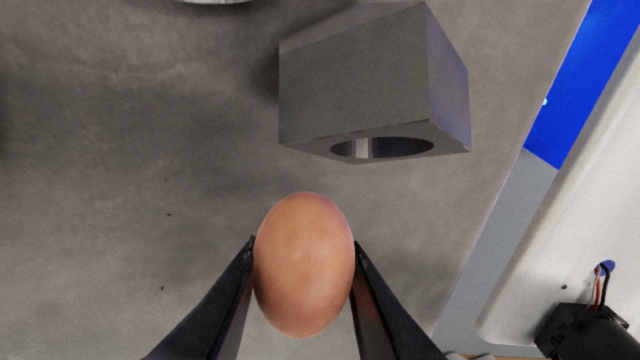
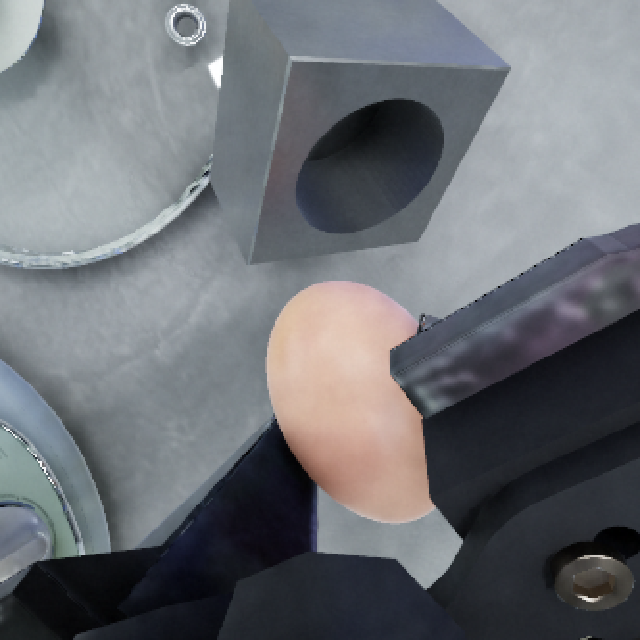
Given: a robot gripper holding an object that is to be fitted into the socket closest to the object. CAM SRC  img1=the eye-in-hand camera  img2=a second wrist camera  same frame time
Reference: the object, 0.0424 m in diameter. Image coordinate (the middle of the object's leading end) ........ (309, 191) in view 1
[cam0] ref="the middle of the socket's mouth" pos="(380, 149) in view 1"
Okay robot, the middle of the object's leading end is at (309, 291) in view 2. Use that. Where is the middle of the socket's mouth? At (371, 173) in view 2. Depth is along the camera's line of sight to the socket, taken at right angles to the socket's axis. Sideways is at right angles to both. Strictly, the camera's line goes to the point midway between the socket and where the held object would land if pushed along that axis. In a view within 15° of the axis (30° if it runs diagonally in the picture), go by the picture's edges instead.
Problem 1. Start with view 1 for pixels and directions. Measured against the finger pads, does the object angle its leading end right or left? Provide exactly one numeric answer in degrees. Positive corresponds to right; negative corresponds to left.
-1
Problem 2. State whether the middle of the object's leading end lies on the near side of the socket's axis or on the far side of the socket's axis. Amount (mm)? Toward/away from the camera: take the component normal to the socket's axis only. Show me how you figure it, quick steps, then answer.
View 1: leading end at (309, 191), socket at (380, 149)
View 2: leading end at (309, 291), socket at (371, 173)
Let g be the gap along the axis, d the offset away from view 1's camera, and s the offset to the right in view 1
s ≈ -30.0 mm
In view 1 it looks 16.3 mm out along the axis: 0.98 g + 0.2 d + 0.02 s = 16.3
In view 2 it looks 15.0 mm out along the axis: 0.76 g + 0.63 d - 0.16 s = 15.0
Solving: g = 18.5 mm, d = -6.1 mm
Answer: 6.1 mm to the near side
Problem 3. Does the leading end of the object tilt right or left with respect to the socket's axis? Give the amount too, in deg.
5° right
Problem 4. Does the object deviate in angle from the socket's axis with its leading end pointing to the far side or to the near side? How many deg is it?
10° to the near side
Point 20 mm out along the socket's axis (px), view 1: (381, 195)
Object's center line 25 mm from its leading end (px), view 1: (304, 251)
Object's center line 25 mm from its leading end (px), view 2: (352, 375)
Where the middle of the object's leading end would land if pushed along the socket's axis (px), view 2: (284, 242)
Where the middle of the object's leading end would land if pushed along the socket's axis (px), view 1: (309, 147)
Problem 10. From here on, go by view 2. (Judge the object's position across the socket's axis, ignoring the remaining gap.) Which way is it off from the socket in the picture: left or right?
Left
